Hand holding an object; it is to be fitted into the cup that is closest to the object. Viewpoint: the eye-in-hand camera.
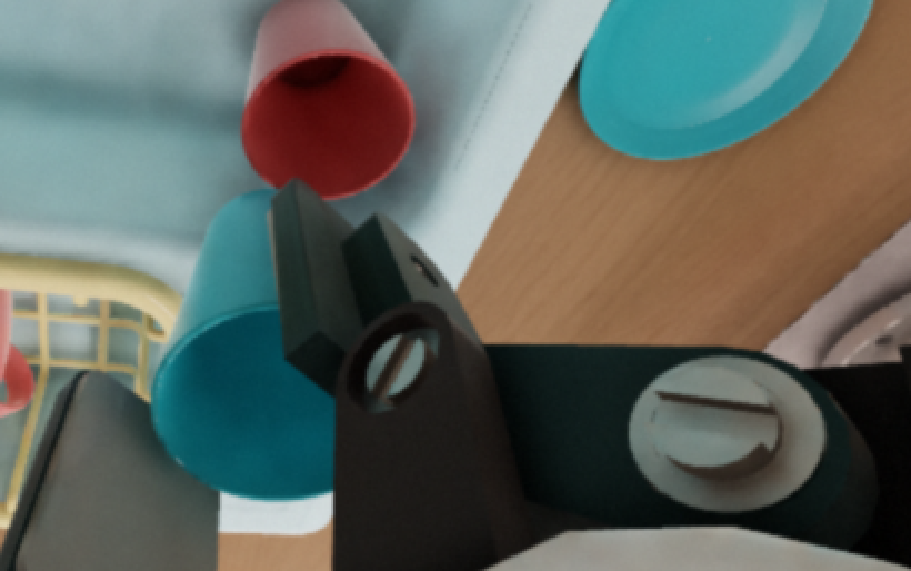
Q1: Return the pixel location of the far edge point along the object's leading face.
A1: (279, 302)
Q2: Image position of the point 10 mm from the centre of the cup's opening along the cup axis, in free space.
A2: (333, 154)
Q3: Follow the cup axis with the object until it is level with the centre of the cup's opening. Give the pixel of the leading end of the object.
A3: (266, 201)
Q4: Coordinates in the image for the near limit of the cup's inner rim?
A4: (320, 55)
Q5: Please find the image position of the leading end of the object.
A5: (270, 247)
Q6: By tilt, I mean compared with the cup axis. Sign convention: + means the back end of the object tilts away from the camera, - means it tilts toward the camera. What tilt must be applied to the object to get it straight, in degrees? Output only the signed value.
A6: +12.5
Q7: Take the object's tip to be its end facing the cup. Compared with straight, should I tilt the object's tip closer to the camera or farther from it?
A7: Closer to the camera.
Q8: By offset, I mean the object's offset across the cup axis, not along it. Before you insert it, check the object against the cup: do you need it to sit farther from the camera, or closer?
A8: Closer
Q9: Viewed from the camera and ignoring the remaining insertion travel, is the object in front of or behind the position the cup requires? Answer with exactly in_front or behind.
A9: behind
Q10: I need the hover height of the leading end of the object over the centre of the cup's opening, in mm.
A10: 18 mm
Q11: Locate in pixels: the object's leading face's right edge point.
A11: (335, 238)
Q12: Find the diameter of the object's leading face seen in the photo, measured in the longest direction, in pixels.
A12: 131 px
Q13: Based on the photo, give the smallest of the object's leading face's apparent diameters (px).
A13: 114 px
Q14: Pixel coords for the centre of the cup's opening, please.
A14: (327, 131)
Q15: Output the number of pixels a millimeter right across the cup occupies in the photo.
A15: 4.2
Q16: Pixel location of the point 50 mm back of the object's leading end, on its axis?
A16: (279, 397)
